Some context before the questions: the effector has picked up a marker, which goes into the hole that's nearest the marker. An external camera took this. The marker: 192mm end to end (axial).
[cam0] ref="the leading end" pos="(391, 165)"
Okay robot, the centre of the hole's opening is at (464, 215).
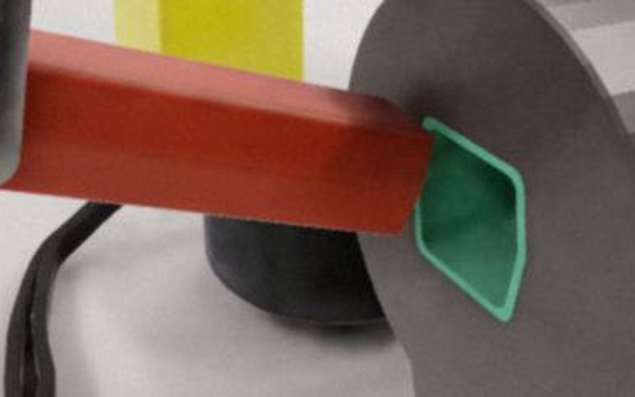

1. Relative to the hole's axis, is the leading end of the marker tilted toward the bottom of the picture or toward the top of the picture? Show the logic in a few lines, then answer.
Leading end at (391, 165)
50 mm back along its center line: (70, 114)
If it were straight, that would be at (67, 240)
The difference has a component of 118.5 px toward the top of the picture
At about 7.64 px/mm, that's 118.5 / 7.64 = 15.5 mm
Its rear end leans asin(15.5 / 50) = 18° that way, so its leading end points toward the bottom of the picture
=> Down
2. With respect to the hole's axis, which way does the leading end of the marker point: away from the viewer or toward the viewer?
Away
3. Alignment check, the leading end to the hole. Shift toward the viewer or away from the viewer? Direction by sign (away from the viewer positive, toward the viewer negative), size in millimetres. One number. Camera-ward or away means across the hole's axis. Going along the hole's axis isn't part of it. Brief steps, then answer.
Leading end at (391, 165), hole at (464, 215)
Gap along the axis ≈ 4.9 mm
Pushed straight in, it lands at (417, 158)
Its miss has a component of 31.0 px away from the viewer
Scale that way ≈ 3.5 px/mm
Offset = 31.0 / 3.5 = 8.9 mm
=> -8.9
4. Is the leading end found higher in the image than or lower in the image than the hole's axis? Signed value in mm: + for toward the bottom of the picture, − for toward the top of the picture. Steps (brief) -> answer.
Leading end at (391, 165), hole at (464, 215)
Gap along the axis ≈ 4.9 mm
Pushed straight in, it lands at (417, 158)
Its miss has a component of 66.7 px toward the top of the picture
Scale that way ≈ 6.63 px/mm
Offset = 66.7 / 6.63 = 10.1 mm
=> -10.1
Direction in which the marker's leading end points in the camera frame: [0.86, 0.17, 0.47]
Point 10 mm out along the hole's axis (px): (407, 231)
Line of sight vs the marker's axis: 57°
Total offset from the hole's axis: 13.4 mm
